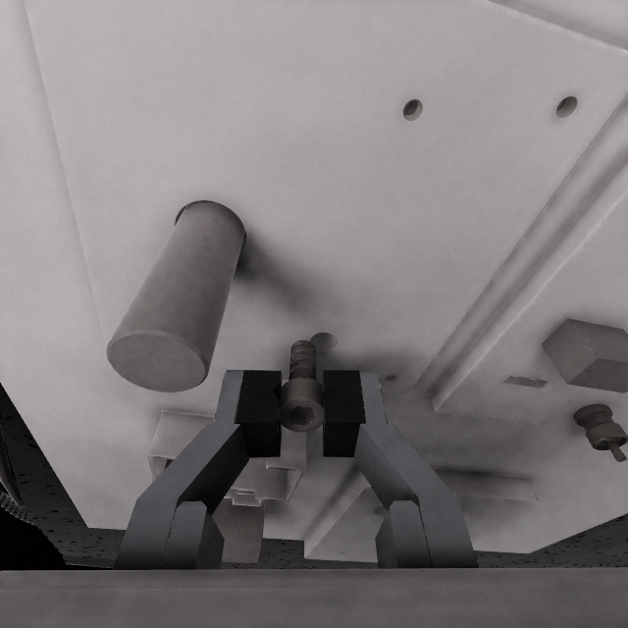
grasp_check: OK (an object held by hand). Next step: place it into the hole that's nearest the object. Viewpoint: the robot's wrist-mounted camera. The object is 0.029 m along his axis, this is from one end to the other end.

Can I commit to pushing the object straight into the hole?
Not yet. Tilt the object's back end 11.7° further from the camera, pivoting on its leading end. Shift the object 6.7 mm to the right and 1.7 mm nearer to the camera. Then slide it straight in.
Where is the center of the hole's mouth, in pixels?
(323, 342)
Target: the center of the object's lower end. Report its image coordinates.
(303, 349)
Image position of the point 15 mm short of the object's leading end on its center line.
(302, 380)
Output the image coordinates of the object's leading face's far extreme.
(303, 359)
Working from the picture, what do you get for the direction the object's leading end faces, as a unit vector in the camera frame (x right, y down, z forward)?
[-0.01, -0.52, 0.86]
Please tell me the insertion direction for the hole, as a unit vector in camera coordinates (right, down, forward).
[-0.01, -0.68, 0.73]
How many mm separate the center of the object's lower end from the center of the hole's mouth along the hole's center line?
1.6 mm
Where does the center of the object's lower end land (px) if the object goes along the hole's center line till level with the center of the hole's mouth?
(303, 346)
